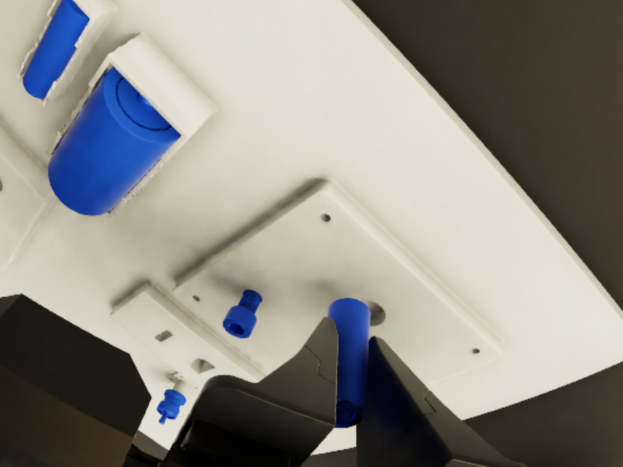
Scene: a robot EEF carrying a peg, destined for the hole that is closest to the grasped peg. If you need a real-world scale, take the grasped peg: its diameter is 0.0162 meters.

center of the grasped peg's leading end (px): [348, 312]
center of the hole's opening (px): [364, 313]
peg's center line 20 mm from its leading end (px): [344, 350]
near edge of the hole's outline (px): [368, 300]
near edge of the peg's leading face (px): [352, 297]
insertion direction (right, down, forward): [0.25, -0.46, 0.86]
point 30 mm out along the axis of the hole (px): [347, 371]
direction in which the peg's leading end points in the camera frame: [0.09, -0.36, 0.93]
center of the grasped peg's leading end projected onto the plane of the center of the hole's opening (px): [355, 291]
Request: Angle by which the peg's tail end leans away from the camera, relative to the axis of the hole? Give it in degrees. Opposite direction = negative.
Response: -8
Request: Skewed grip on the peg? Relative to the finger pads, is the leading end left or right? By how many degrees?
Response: 0°
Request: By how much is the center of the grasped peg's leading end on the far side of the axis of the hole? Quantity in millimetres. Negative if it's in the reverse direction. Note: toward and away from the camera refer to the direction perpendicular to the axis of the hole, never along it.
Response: -12
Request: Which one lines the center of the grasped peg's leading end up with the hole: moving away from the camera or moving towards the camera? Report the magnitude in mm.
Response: 12 mm away
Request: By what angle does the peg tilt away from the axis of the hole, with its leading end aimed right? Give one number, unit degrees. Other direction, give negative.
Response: -8
